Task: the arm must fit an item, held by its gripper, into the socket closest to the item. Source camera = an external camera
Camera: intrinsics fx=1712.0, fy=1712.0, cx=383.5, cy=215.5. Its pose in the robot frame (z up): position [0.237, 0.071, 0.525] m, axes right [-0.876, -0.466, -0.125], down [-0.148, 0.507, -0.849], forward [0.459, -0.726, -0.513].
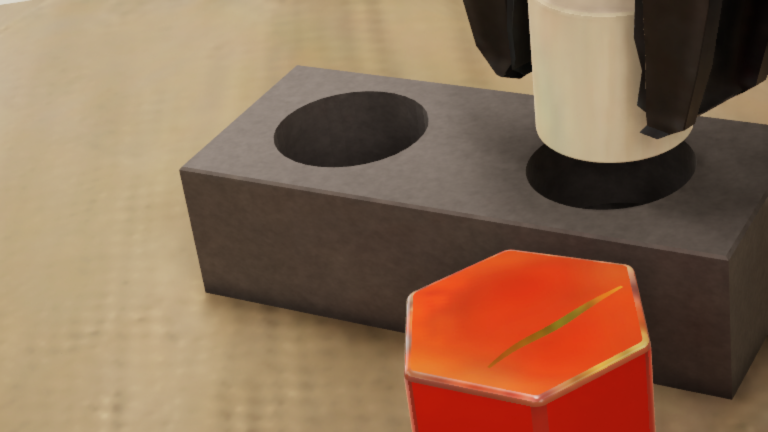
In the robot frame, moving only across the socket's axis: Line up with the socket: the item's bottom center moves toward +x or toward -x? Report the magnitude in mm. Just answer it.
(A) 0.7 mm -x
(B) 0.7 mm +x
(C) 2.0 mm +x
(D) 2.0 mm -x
B
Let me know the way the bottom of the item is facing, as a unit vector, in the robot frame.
[0.03, -0.01, -1.00]
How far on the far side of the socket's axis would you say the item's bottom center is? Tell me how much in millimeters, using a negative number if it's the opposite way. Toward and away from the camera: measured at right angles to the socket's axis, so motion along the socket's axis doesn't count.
1.2
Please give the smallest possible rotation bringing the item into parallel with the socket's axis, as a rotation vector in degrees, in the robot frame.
[0, 2, 0]
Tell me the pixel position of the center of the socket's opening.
(610,165)
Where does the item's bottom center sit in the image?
(614,123)
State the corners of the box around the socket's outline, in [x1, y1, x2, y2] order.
[525, 124, 696, 209]
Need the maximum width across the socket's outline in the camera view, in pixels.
171
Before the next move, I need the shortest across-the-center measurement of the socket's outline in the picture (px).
85
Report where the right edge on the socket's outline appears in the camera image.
(696,159)
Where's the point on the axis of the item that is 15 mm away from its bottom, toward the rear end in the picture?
(611,52)
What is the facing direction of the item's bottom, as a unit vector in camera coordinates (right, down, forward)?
[0.10, 0.84, 0.53]
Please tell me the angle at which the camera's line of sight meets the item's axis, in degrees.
60
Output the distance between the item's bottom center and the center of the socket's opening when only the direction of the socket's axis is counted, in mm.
8.2
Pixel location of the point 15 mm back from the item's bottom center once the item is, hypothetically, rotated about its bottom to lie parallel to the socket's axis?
(609,51)
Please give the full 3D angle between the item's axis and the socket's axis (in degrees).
2
